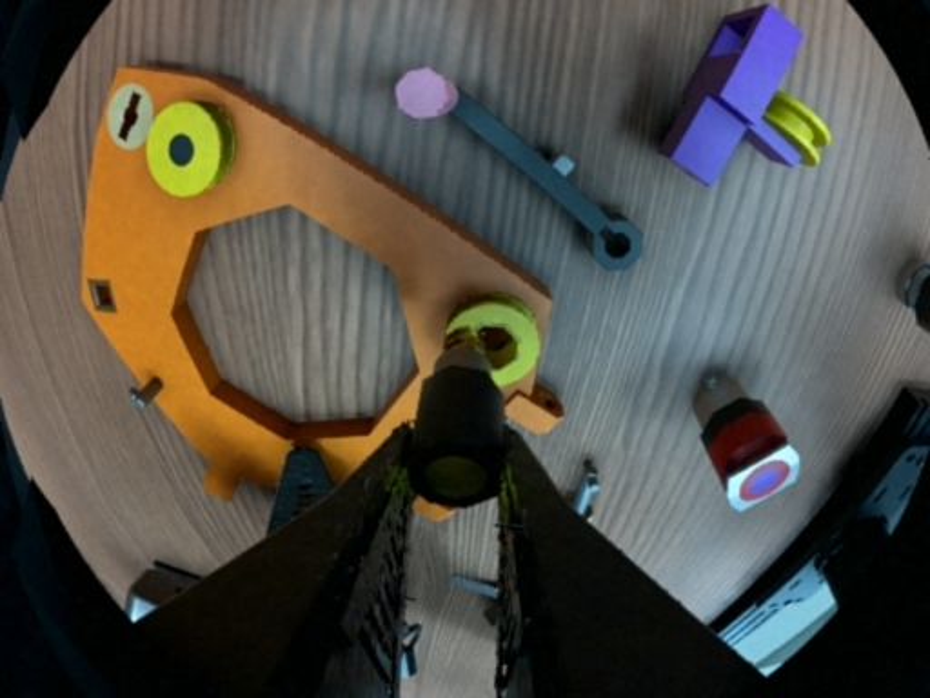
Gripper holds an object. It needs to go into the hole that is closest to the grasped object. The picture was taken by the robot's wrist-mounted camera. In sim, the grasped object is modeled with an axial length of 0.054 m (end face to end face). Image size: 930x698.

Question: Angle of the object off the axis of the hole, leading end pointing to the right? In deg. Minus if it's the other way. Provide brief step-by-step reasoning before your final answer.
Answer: Leading end at (464, 341)
50 mm back along its center line: (456, 465)
If it were straight, that would be at (453, 463)
The difference has a component of 2.2 px to the right
At about 4.74 px/mm, that's 2.2 / 4.74 = 0.5 mm
Its back end leans asin(0.5 / 50) = 1° that way, so its leading end points to the left
So: -1
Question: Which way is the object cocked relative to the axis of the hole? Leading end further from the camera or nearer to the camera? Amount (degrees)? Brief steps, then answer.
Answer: If it were straight, the object would be seen about 31° from end-on
It's seen about 32° from end-on
Its back end leans 32 - 31 = 1° further from the camera, so its leading end points nearer to the camera
So: 1° nearer
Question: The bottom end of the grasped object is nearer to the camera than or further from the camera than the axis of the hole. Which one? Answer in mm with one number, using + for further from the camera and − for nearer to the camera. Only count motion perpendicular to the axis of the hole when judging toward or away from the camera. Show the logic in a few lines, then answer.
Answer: Leading end at (464, 341), hole at (491, 348)
Gap along the axis ≈ 18.0 mm
Pushed straight in, it lands at (466, 314)
Its miss has a component of 33.3 px nearer to the camera
Scale that way ≈ 2.54 px/mm
Offset = 33.3 / 2.54 = 13.1 mm
So: -13.1
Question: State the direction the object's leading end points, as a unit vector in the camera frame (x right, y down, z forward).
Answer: [0.03, -0.54, 0.84]
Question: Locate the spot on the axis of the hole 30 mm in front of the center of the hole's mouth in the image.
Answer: (492, 401)
